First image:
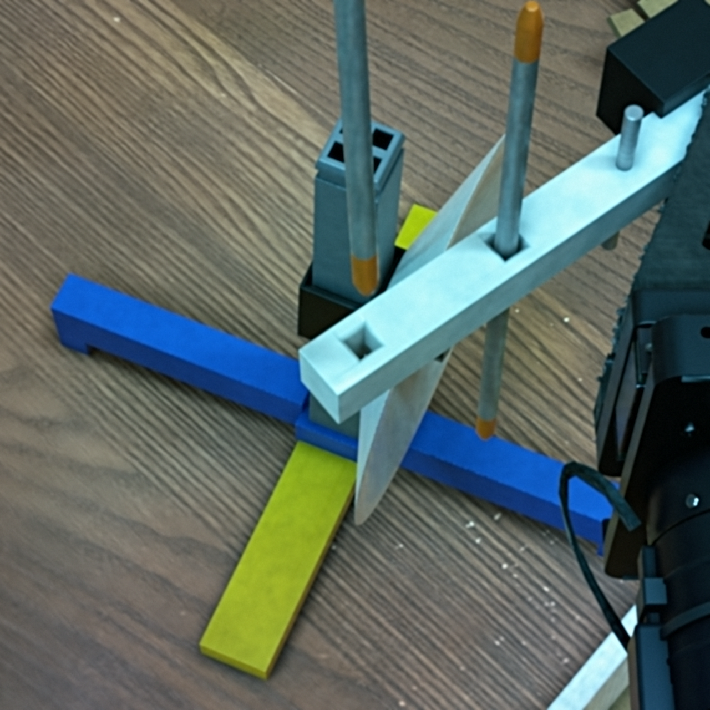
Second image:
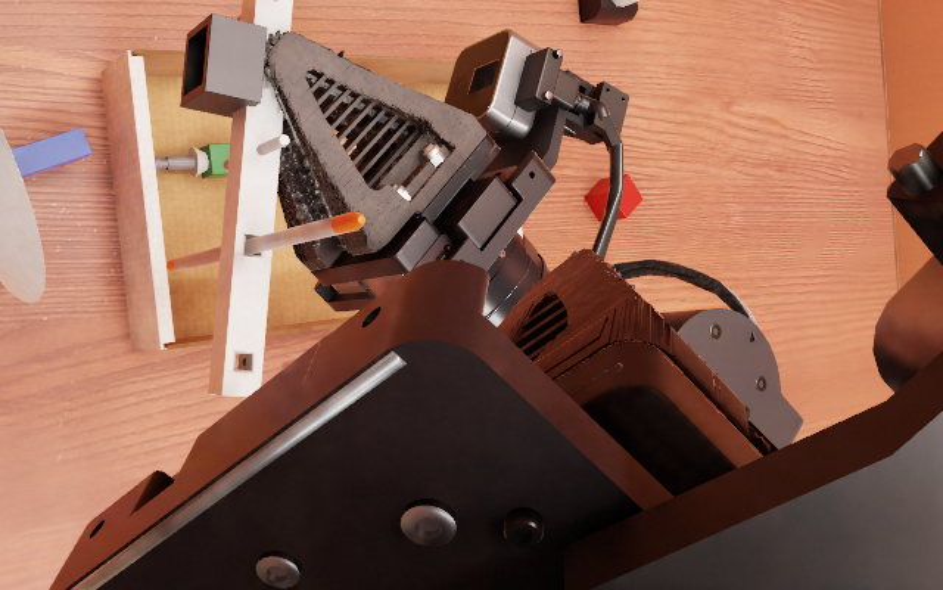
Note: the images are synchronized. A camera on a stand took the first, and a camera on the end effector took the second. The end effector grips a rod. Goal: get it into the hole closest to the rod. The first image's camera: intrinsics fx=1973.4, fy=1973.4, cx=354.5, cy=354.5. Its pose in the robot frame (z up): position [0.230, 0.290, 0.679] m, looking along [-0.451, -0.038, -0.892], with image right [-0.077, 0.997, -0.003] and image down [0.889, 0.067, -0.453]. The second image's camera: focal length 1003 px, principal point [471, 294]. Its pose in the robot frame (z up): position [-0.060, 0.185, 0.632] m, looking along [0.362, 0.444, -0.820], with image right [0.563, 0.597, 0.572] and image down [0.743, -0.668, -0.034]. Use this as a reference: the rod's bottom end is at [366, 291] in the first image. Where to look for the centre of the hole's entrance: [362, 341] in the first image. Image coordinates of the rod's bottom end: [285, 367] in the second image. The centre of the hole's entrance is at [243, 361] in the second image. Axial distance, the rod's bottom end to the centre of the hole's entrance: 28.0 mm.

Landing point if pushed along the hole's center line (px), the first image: [366, 354]
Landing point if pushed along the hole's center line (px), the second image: [251, 365]

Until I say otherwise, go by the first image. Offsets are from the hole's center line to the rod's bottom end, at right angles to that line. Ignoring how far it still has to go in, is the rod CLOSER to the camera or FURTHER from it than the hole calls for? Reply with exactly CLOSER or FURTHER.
CLOSER

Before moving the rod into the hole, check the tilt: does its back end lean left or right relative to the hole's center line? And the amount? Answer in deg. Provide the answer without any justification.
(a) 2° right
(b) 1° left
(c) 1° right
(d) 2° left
d
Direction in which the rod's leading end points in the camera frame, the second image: [-0.47, 0.09, 0.88]
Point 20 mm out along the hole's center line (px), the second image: [267, 362]
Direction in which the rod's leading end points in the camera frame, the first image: [0.04, 0.56, 0.83]
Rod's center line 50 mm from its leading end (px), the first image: [356, 128]
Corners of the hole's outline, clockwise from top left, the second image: [235, 351], [253, 352], [251, 371], [234, 370]
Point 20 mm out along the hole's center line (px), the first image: [362, 296]

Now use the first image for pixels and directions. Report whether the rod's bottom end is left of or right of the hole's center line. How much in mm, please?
Right, 0.8 mm

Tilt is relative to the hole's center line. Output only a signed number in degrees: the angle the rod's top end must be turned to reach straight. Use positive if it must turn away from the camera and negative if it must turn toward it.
-7

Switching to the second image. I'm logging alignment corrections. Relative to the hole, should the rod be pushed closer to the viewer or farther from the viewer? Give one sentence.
It should be pushed closer to the viewer.

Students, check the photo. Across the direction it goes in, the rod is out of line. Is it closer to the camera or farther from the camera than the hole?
Farther
